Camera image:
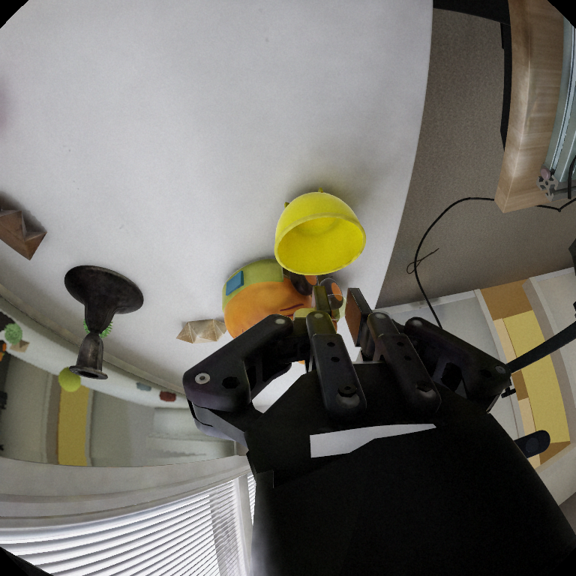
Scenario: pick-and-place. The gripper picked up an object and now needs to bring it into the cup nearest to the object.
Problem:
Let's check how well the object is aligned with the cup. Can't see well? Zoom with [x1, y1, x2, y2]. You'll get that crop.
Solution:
[270, 170, 430, 330]
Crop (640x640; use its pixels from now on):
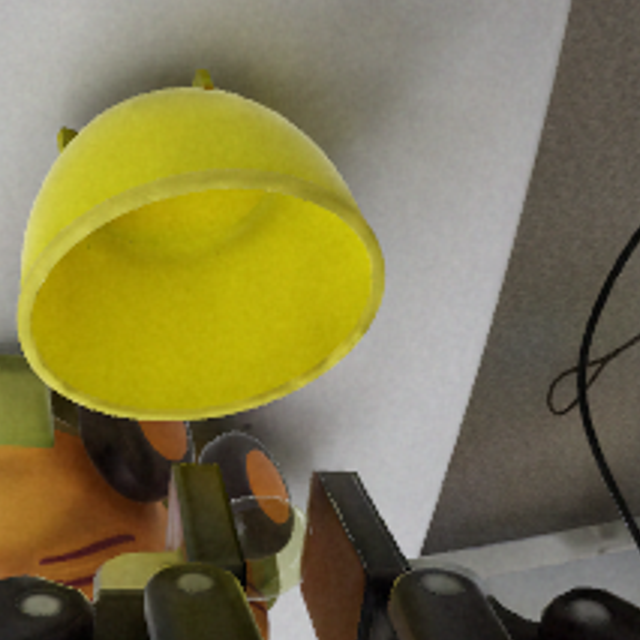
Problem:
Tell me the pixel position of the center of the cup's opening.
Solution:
(205, 316)
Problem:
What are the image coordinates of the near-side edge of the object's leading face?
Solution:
(244, 491)
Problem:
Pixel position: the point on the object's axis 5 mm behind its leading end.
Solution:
(258, 558)
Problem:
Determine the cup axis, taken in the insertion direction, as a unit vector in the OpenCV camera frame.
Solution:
[-0.10, -0.85, 0.53]
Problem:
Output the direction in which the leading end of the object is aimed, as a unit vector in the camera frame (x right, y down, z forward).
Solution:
[0.01, -0.53, 0.85]
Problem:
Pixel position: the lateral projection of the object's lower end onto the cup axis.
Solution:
(236, 460)
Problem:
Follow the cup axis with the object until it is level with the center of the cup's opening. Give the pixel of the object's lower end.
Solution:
(226, 406)
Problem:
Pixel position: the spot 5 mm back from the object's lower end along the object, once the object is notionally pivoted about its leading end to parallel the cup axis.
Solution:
(260, 567)
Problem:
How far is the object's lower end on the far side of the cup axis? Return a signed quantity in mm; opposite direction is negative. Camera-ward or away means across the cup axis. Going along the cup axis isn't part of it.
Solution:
26
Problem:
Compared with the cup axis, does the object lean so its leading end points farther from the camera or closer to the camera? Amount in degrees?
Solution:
farther, 27 degrees
